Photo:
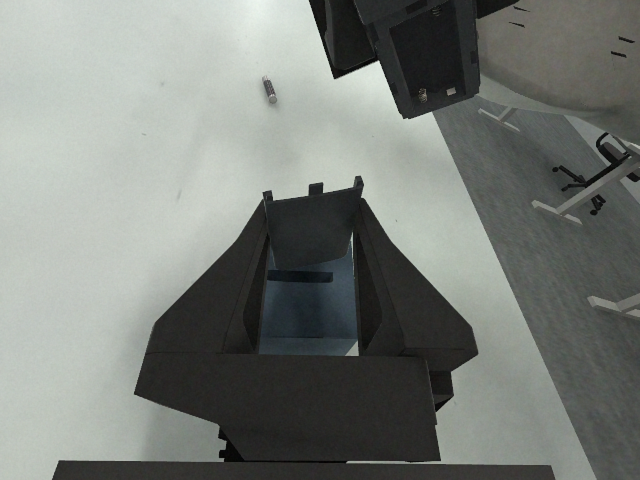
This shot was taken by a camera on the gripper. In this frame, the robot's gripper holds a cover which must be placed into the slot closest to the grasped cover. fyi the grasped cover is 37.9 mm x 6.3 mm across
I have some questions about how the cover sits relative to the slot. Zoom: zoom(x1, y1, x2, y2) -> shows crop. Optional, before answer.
zoom(240, 140, 410, 310)
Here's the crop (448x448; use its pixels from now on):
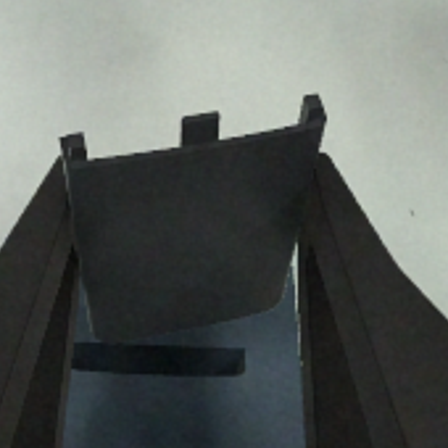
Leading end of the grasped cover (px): (187, 318)
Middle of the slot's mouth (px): (154, 360)
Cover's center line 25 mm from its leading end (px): (190, 252)
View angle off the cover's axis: 27 deg
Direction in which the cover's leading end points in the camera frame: [-0.05, 0.51, 0.86]
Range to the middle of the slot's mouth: 18.7 cm
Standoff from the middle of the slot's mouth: 15.4 mm
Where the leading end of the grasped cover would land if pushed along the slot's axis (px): (179, 352)
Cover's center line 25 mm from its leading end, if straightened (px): (202, 250)
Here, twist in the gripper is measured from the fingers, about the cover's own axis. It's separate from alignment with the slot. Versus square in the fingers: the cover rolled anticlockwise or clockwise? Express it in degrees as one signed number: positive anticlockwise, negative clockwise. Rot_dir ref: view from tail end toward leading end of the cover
14
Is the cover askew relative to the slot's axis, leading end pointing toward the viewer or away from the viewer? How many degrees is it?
2 deg away
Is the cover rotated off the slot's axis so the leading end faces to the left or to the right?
Right
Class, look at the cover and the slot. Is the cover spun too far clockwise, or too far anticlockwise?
anticlockwise
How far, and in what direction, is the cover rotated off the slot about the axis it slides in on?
13 degrees counterclockwise
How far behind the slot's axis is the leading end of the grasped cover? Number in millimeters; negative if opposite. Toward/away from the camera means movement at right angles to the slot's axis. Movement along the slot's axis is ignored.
2.8
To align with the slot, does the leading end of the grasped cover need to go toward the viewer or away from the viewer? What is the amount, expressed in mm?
2.8 mm toward
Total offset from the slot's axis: 5.7 mm
